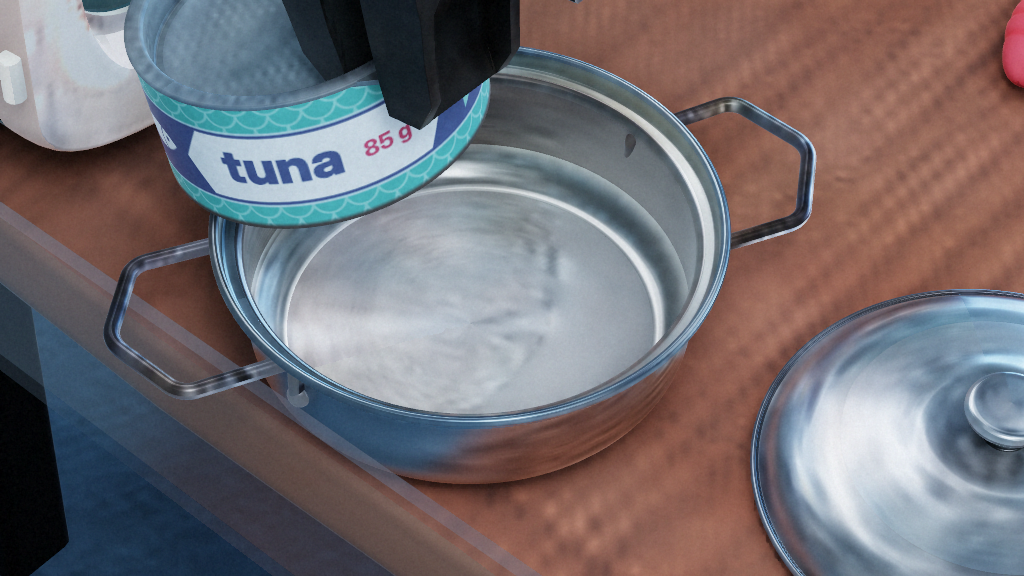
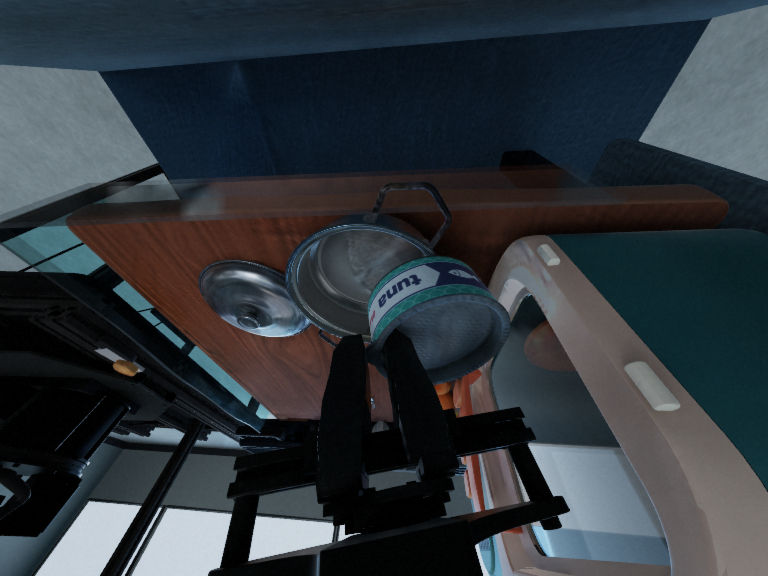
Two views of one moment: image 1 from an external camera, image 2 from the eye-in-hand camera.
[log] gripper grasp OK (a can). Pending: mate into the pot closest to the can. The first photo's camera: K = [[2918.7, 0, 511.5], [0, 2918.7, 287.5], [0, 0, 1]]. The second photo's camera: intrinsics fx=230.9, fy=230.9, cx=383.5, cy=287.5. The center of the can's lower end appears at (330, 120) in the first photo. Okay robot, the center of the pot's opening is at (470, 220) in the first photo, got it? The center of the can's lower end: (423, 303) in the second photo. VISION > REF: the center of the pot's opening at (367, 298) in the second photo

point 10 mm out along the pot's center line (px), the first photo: (470, 184)
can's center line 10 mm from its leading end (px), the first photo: (318, 81)
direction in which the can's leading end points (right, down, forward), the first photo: [0.21, 0.72, 0.67]
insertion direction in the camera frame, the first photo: [-0.01, 0.67, 0.75]
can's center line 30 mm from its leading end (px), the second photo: (441, 345)
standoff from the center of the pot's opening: 0.78 cm
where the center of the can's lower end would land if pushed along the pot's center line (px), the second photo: (422, 294)
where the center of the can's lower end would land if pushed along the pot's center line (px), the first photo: (332, 148)

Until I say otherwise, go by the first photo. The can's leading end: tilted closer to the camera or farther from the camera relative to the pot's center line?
closer

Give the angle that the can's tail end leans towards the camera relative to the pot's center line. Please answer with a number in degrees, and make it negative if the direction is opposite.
-6

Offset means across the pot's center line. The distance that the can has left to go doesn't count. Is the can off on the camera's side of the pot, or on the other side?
the other side

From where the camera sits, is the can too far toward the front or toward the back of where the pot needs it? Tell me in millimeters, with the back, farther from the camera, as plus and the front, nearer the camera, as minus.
+20.4 mm

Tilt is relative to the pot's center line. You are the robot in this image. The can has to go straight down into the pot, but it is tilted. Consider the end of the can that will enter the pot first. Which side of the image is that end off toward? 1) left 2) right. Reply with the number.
2

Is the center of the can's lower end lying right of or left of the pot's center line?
left

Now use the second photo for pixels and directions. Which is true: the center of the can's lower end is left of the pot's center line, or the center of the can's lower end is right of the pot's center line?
right

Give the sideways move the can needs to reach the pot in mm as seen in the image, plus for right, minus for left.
-33.2 mm
